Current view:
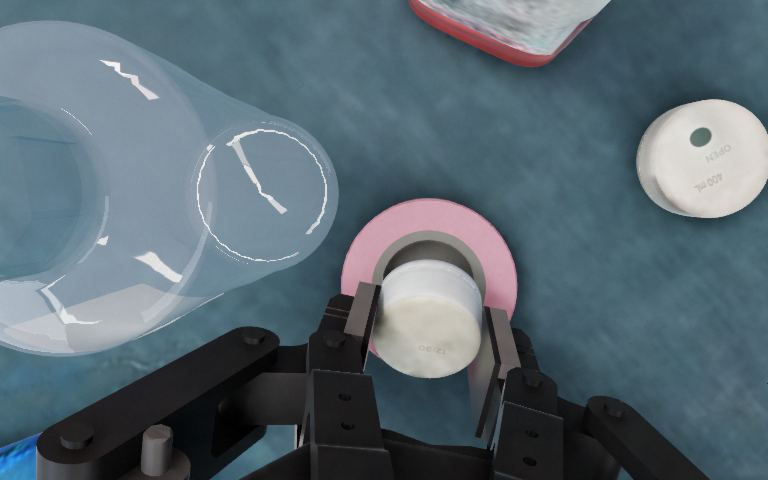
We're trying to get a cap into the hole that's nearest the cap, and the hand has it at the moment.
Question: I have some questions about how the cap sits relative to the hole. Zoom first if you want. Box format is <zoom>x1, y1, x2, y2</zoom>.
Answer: <zoom>310, 210, 490, 390</zoom>
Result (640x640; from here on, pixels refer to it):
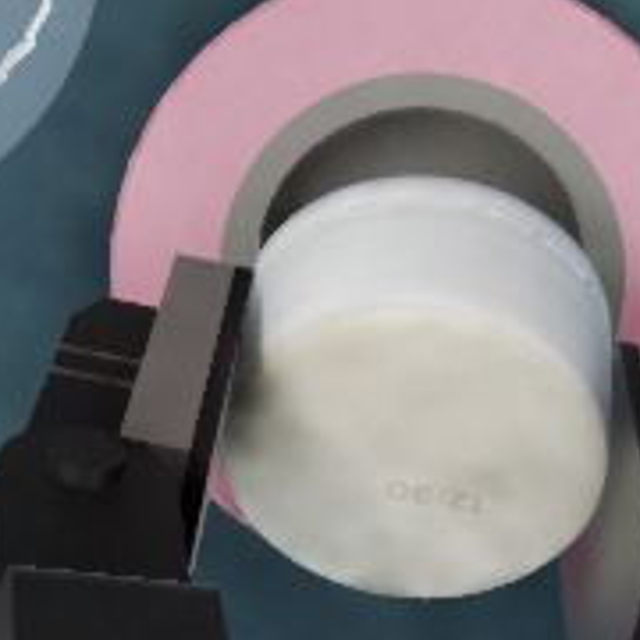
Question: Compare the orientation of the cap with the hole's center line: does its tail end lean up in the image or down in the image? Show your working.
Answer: Leading end at (424, 323)
10 mm back along its center line: (418, 399)
If it were straight, that would be at (426, 344)
The difference has a component of 58.4 px down in the image
At about 12.05 px/mm, that's 58.4 / 12.05 = 4.8 mm
Its tail end leans asin(4.8 / 10) = 29° that way, so its leading end points up in the image
Answer: down
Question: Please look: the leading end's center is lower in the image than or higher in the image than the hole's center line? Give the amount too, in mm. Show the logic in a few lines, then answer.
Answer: Leading end at (424, 323), hole at (421, 274)
Gap along the axis ≈ 31.4 mm
Pushed straight in, it lands at (420, 269)
Its miss has a component of 4.8 px up in the image
Scale that way ≈ 10.03 px/mm
Offset = 4.8 / 10.03 = 0.5 mm
Answer: higher, 0.5 mm
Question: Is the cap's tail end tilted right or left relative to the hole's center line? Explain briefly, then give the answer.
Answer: Leading end at (424, 323)
10 mm back along its center line: (418, 399)
If it were straight, that would be at (426, 344)
The difference has a component of 7.6 px left
At about 12.22 px/mm, that's 7.6 / 12.22 = 0.6 mm
Its tail end leans asin(0.6 / 10) = 3° that way, so its leading end points right
Answer: left
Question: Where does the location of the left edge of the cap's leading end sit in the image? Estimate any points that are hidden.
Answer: (242, 314)
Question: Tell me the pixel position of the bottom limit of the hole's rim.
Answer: (420, 440)
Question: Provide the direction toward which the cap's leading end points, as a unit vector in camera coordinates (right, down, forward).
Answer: [0.11, -0.55, 0.83]
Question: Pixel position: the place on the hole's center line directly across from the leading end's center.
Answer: (426, 329)
